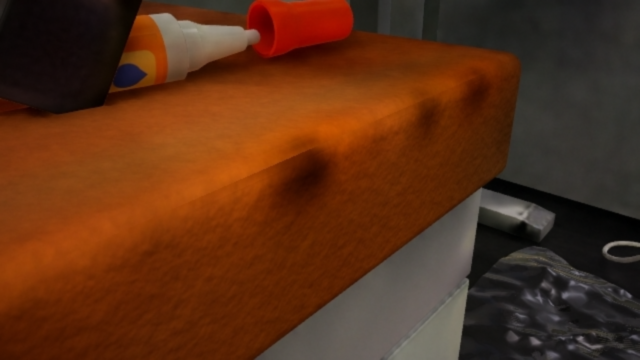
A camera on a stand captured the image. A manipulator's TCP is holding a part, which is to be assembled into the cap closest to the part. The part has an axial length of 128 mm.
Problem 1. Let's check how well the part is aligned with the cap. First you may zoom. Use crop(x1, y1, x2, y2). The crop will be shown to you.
crop(150, 0, 320, 170)
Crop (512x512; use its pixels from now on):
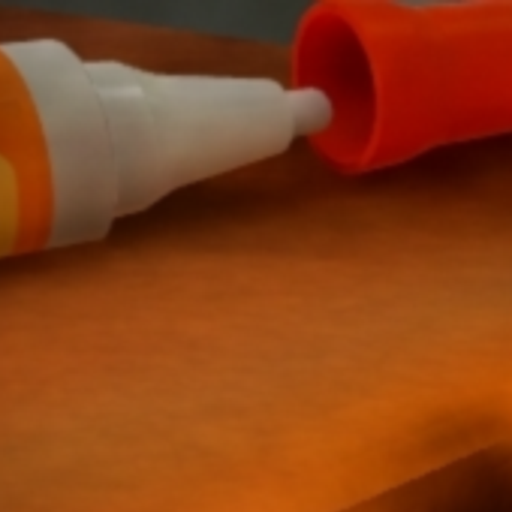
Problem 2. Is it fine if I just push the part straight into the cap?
Yes. It's lined up and straight, so slide it straight in.
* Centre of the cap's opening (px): [335, 89]
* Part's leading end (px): [325, 109]
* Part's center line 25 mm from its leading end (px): [57, 146]
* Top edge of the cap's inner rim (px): [323, 13]
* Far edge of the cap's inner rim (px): [299, 94]
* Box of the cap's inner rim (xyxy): [297, 12, 375, 163]
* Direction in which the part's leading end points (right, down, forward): [0.78, -0.27, 0.56]
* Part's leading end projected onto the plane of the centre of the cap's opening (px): [336, 107]
